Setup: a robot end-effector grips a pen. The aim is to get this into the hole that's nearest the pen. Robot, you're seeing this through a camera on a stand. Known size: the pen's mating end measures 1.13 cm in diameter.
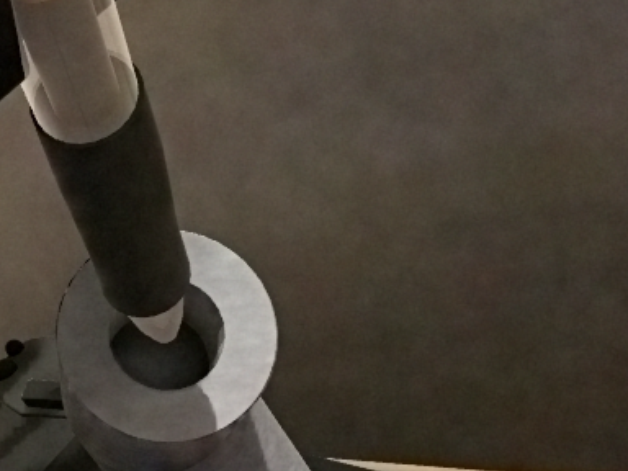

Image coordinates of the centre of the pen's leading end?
(164, 331)
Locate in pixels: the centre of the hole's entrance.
(166, 333)
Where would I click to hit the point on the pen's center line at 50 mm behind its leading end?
(92, 131)
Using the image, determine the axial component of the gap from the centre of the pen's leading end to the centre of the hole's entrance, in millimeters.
2.3 mm
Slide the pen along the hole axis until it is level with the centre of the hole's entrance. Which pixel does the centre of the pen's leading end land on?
(163, 335)
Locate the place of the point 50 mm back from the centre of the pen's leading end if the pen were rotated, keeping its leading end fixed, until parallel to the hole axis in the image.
(205, 193)
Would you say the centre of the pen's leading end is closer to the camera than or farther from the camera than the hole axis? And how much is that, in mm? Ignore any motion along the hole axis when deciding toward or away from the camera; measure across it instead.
Closer, 0.4 mm
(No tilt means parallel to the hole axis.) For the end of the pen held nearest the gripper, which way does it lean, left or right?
left
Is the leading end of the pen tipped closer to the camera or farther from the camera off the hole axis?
Closer
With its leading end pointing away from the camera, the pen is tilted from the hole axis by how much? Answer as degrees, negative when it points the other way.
-4.4
